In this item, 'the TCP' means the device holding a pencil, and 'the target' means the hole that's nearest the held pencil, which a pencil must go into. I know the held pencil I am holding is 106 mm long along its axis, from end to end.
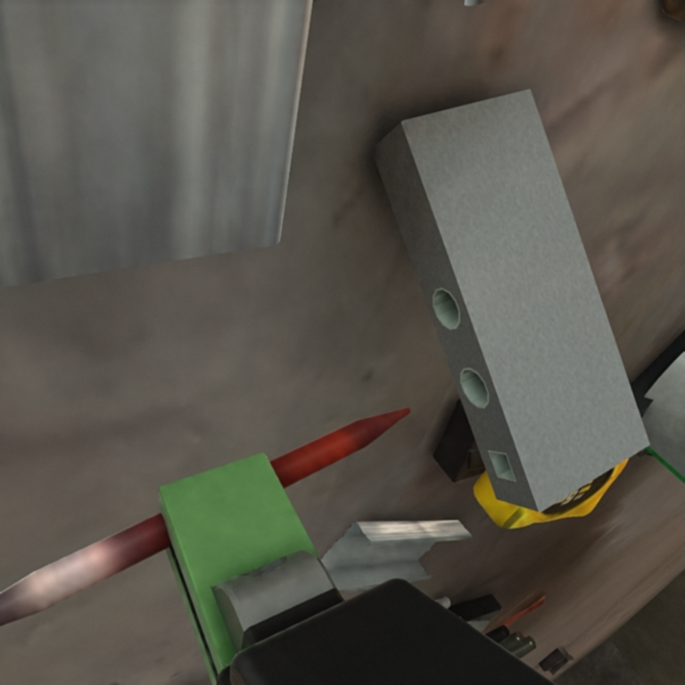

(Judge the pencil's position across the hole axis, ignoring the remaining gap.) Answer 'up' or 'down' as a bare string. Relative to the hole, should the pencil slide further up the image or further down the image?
down
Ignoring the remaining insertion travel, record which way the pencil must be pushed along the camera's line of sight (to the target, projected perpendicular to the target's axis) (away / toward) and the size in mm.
Toward, 2 mm
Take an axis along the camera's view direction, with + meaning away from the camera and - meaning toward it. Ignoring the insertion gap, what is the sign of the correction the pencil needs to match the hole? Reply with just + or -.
-
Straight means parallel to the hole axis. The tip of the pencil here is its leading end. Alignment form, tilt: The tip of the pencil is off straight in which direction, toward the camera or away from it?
The tip is off straight by 12° away from the camera.
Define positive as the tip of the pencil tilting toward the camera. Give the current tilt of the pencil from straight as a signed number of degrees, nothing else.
-12
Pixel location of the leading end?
(410, 409)
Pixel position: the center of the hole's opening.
(474, 388)
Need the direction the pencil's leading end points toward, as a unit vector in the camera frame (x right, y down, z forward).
[0.78, -0.29, 0.55]
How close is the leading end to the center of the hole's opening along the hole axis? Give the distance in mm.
20 mm
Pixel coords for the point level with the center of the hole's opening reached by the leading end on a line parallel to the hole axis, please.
(466, 382)
